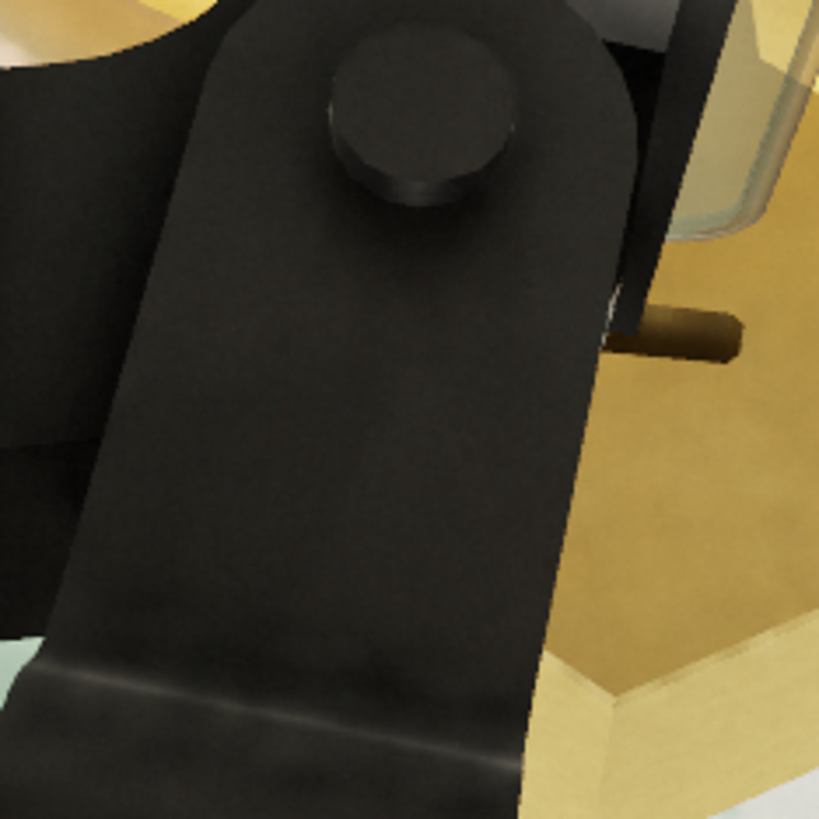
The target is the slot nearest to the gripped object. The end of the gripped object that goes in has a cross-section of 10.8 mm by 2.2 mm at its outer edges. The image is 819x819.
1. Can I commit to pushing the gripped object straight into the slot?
No. Swing the gripped object's back end 4 degrees to the left, pivoting on its leading end. Twist it 4 degrees clockwise, as seen from its back end. Shift the gripped object 1.6 mm further from the camera. Then guide it straight in.

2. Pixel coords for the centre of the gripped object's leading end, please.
(656, 234)

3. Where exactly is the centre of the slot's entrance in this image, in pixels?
(644, 329)

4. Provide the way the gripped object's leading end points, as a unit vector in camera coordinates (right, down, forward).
[-0.12, 0.46, 0.88]

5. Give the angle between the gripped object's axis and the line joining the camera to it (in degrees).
27 degrees

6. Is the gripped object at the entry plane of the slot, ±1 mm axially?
no

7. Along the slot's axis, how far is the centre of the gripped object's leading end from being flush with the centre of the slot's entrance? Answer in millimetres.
15.6 mm

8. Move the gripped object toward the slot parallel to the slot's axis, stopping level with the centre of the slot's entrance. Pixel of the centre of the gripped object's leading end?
(637, 353)

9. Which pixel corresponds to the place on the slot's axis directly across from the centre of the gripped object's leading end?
(663, 209)

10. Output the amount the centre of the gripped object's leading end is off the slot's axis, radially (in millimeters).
1.6 mm
